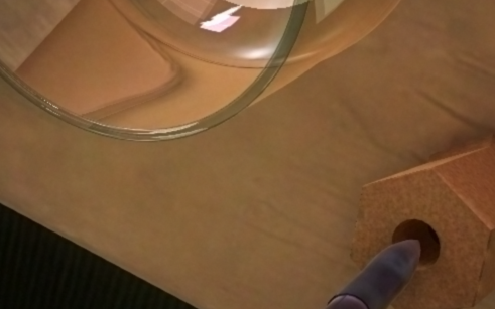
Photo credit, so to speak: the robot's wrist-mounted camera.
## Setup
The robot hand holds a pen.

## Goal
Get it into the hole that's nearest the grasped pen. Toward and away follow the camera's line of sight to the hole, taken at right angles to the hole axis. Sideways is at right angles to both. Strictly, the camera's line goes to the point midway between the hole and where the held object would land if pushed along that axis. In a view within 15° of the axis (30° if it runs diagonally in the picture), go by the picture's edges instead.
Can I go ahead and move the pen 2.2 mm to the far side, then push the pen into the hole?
Not yet. Swing the pen's rear end 7° toward the top of the picture and 7° to the far side, pivoting on its leading end. Then make that move, and push it straight in.
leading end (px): (417, 242)
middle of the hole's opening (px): (415, 244)
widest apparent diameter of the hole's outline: 53 px
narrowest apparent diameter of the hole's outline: 46 px
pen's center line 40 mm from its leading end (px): (366, 297)
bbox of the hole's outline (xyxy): [392, 219, 439, 270]
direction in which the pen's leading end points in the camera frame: [0.42, -0.22, 0.88]
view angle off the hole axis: 29°
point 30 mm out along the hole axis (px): (358, 276)
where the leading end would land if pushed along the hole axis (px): (421, 239)
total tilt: 10°
